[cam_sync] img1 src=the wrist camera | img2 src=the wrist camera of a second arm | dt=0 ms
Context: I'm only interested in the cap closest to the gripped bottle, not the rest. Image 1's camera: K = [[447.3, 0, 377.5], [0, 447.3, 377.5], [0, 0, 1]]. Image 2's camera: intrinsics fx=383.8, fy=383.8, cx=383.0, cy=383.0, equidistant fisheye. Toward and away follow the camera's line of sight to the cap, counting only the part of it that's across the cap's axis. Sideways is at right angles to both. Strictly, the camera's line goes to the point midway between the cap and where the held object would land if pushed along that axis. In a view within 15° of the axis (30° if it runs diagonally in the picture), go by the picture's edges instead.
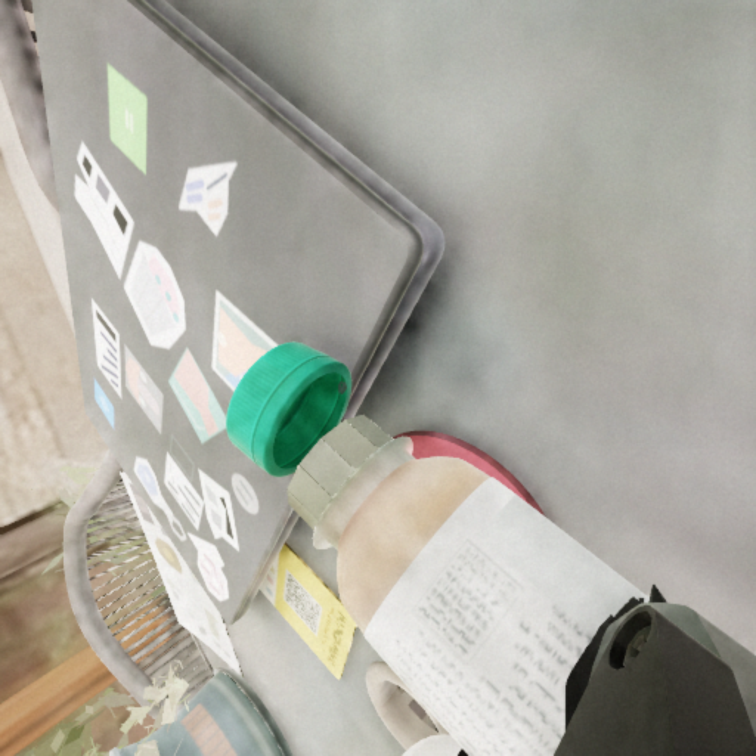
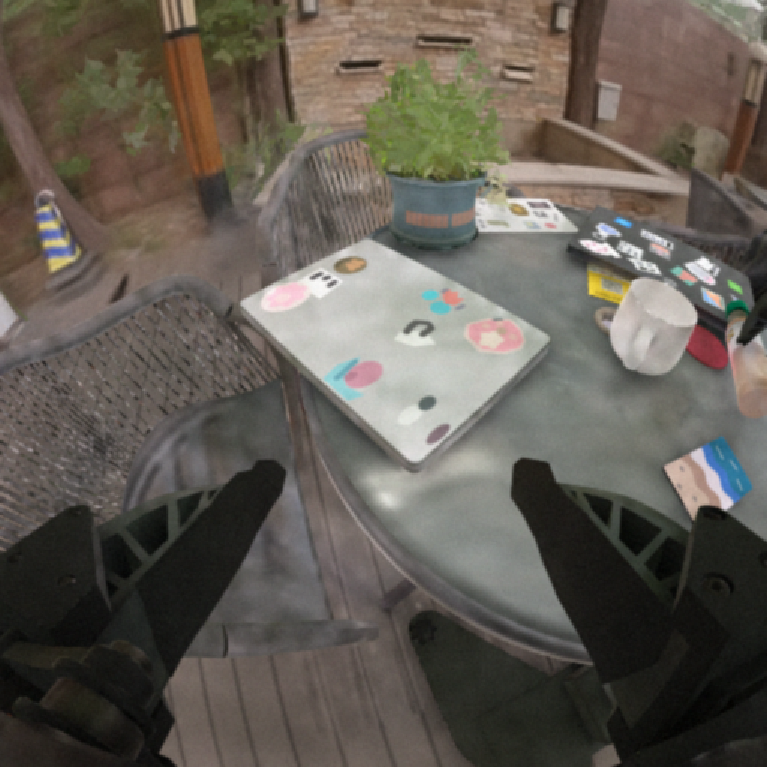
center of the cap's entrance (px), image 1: [312, 421]
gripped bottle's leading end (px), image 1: [332, 461]
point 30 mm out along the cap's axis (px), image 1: [391, 472]
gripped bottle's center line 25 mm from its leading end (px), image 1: [392, 517]
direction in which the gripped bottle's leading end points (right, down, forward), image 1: [-0.72, -0.56, 0.41]
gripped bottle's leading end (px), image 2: [737, 319]
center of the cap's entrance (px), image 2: [738, 317]
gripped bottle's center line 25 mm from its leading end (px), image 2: [740, 329]
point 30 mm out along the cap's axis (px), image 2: [742, 331]
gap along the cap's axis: 11.6 mm
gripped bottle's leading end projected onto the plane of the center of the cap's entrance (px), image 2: [736, 314]
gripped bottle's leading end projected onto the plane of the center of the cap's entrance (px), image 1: [303, 441]
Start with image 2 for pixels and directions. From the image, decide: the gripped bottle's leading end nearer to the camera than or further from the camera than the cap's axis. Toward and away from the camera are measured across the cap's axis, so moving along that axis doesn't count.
nearer
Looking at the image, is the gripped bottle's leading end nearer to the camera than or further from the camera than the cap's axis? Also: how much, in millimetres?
7.1 mm nearer
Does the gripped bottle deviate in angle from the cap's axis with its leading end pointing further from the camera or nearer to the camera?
further
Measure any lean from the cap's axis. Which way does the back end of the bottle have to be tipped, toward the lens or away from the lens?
Away from the lens
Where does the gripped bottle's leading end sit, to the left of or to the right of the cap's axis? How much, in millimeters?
2.2 mm left
